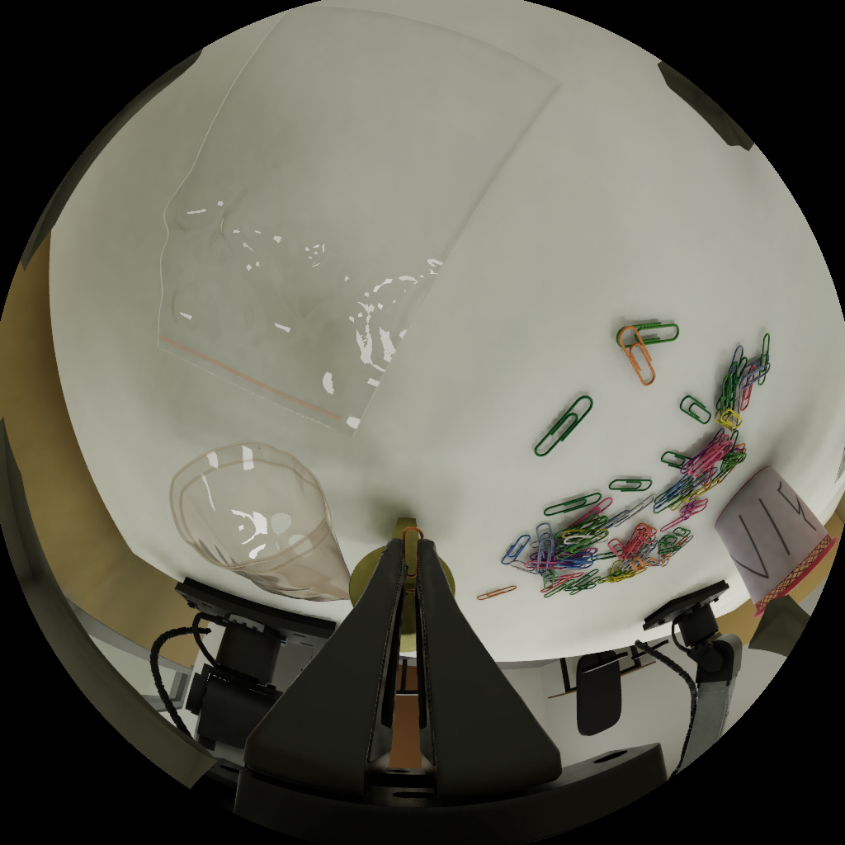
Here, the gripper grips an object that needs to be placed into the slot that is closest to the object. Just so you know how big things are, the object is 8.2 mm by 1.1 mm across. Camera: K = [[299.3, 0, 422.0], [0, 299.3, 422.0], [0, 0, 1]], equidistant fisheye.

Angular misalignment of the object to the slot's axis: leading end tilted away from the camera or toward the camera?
Toward
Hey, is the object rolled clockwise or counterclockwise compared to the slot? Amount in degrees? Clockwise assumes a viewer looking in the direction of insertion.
Clockwise, 2 deg
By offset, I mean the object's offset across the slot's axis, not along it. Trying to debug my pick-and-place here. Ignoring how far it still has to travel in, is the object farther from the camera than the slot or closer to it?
Closer
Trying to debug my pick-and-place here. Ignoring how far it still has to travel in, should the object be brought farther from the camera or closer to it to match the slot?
Farther
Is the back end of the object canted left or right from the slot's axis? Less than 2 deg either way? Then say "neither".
neither
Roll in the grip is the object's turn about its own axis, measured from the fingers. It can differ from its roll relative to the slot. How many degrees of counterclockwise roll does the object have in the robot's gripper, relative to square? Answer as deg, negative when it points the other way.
-3
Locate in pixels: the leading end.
(410, 591)
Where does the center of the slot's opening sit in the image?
(402, 585)
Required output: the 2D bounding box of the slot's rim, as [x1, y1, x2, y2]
[389, 582, 414, 589]
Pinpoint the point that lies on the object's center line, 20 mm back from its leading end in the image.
(410, 553)
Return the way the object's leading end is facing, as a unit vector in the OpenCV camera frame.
[-0.04, 0.96, 0.28]
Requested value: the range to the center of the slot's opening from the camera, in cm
12.5 cm
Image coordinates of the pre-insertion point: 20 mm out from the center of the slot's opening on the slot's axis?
(401, 562)
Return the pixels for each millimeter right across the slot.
2.5
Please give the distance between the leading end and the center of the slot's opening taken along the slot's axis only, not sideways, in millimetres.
5.3 mm
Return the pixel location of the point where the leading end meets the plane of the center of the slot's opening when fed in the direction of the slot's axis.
(410, 596)
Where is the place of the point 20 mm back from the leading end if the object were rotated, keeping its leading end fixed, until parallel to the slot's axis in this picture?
(410, 567)
